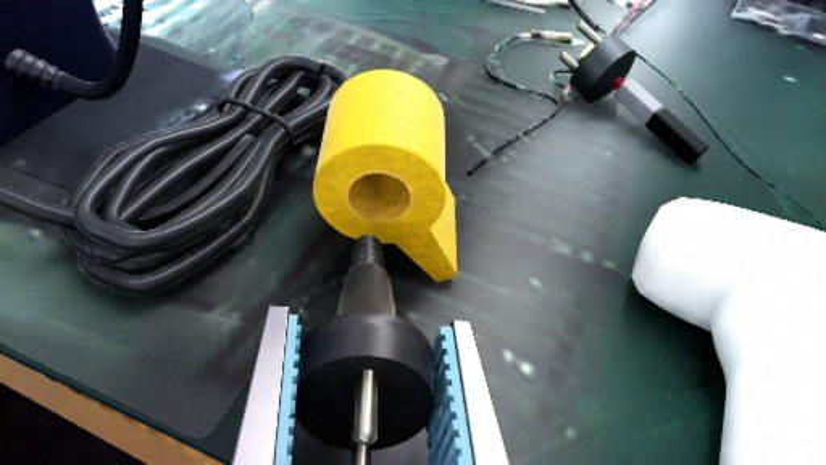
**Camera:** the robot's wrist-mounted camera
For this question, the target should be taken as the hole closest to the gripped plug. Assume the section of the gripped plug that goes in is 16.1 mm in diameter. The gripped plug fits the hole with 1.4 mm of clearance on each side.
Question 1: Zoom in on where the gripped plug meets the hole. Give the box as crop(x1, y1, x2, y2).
crop(260, 110, 560, 410)
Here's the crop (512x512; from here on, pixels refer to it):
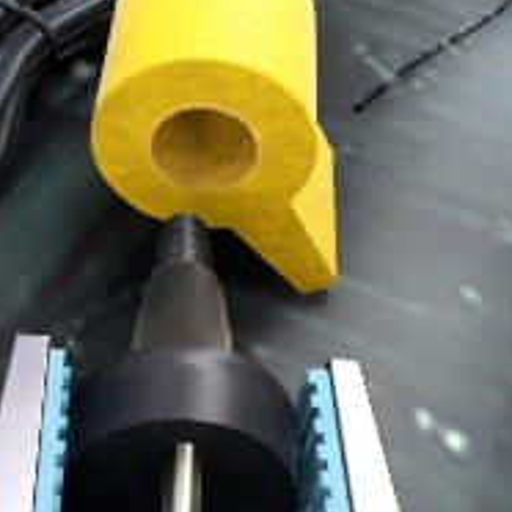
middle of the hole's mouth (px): x=203, y=149
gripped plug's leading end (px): x=184, y=222
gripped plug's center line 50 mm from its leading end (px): x=180, y=423
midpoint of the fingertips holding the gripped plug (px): x=180, y=416
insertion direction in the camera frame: [0.02, -0.70, 0.72]
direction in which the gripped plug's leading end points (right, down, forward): [-0.04, -0.57, 0.82]
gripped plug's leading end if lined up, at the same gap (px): x=201, y=175
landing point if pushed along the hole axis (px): x=187, y=196
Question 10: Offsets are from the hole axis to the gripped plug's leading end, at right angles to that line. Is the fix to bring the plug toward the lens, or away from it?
Toward the lens, 11.9 mm.
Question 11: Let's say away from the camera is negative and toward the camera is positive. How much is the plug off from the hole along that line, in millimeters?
-11.9 mm
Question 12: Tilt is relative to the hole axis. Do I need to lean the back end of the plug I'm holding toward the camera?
No.
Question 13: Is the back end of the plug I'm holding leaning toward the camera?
Yes.
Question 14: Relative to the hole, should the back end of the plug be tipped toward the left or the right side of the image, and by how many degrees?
Toward the left side, 2.7 degrees
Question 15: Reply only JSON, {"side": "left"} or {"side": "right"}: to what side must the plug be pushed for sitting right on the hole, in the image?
{"side": "right"}
